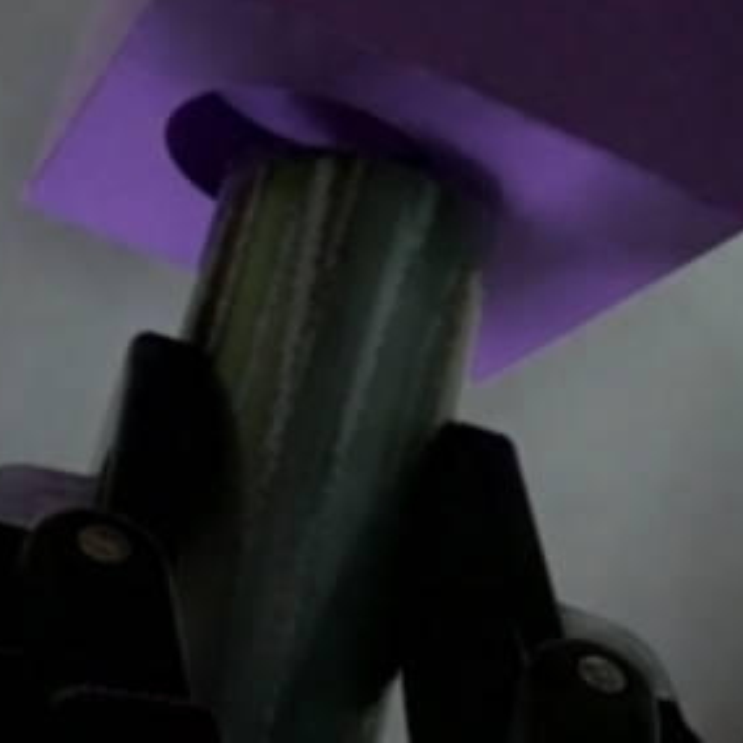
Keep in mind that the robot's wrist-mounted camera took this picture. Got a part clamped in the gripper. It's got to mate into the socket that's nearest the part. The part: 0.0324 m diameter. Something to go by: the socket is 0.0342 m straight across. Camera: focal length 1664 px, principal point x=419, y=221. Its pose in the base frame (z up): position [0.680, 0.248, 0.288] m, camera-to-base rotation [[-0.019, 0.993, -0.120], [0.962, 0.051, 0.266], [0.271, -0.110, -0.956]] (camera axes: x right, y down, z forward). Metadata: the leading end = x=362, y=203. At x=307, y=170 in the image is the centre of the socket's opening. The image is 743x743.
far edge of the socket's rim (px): x=292, y=234
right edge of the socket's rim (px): x=447, y=208
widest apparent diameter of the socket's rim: 293 px
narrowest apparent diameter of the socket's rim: 141 px
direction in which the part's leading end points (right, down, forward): [0.23, -0.91, 0.34]
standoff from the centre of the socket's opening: 3 mm
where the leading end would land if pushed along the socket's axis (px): x=367, y=183

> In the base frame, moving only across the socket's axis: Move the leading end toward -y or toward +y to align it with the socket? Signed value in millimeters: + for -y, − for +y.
7

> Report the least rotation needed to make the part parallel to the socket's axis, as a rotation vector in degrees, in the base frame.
[-2, -8, -1]

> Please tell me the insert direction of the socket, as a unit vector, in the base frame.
[-0.91, 0.28, -0.30]

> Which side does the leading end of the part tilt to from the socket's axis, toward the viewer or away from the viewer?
toward
